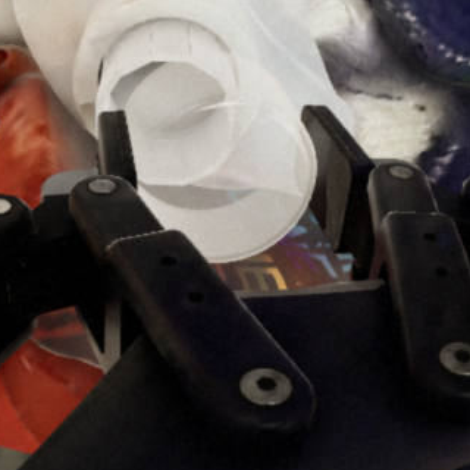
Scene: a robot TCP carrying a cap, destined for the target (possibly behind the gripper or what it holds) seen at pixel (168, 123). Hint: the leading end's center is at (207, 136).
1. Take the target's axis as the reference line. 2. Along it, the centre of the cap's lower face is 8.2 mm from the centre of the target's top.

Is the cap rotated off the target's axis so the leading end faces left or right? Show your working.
Leading end at (207, 136)
20 mm back along its center line: (221, 173)
If it were straight, that would be at (211, 176)
The difference has a component of 10.5 px right
At about 4.33 px/mm, that's 10.5 / 4.33 = 2.4 mm
Its rear end leans asin(2.4 / 20) = 7° that way, so its leading end points left
Answer: left

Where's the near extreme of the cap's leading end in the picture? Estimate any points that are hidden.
(203, 51)

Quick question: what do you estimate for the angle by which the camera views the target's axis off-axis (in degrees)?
26°

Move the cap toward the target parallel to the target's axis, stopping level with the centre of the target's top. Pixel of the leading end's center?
(205, 122)

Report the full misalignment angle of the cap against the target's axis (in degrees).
7°
